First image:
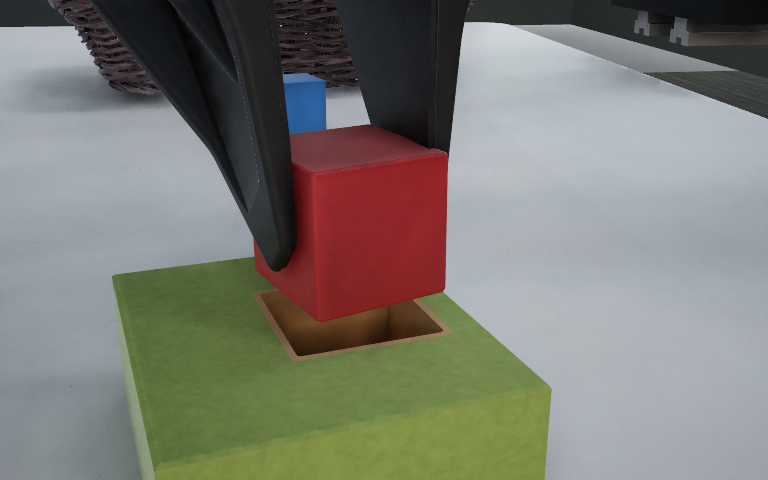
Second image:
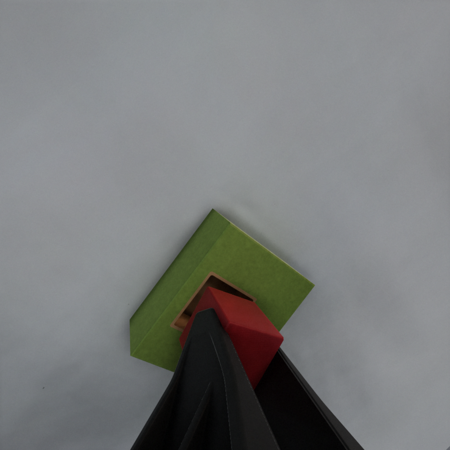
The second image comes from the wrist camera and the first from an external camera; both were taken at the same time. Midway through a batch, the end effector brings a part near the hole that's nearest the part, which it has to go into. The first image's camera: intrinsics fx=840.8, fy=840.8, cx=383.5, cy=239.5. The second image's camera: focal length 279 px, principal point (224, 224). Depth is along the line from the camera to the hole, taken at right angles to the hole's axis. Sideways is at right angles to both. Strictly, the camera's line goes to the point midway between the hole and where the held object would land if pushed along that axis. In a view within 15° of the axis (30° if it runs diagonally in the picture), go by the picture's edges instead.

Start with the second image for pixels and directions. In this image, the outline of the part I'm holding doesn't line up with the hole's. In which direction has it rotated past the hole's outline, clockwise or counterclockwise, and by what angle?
Counterclockwise, 9.6°.
